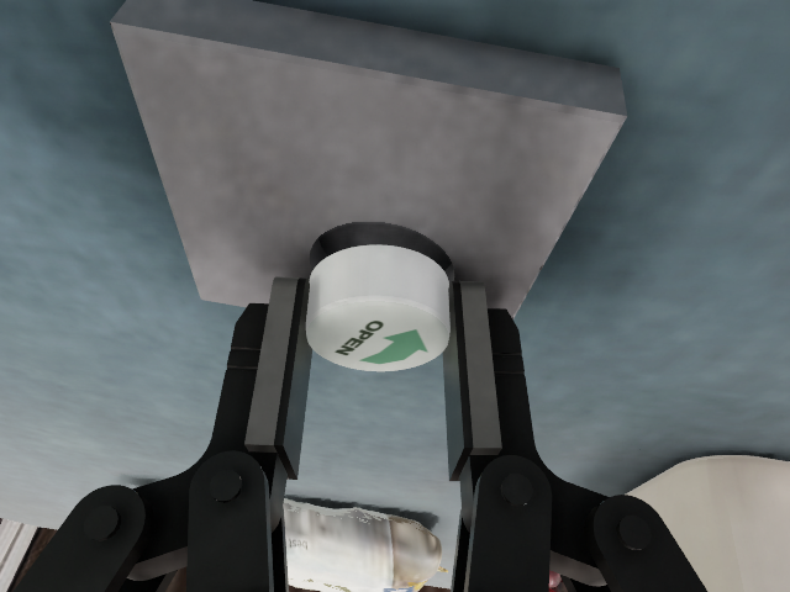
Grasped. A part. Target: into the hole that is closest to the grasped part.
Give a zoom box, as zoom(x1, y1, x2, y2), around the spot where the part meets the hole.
zoom(290, 160, 550, 420)
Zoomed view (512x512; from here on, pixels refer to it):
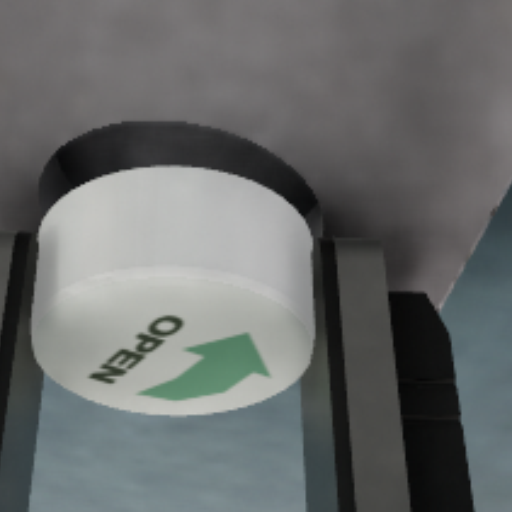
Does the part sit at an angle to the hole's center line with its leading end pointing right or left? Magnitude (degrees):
Left, 7°
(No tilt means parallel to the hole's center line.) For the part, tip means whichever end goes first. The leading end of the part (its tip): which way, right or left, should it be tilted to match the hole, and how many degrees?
Right, 7°
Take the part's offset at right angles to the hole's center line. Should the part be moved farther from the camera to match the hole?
No
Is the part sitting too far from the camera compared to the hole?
Yes
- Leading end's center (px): [175, 251]
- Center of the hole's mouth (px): [179, 218]
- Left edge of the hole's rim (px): [37, 192]
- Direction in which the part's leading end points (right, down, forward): [0.01, -0.83, 0.55]
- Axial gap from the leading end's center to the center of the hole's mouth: 2.1 mm
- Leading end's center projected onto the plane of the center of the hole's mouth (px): [178, 237]
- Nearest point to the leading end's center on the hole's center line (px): [176, 233]
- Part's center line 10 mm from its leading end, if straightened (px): [162, 323]
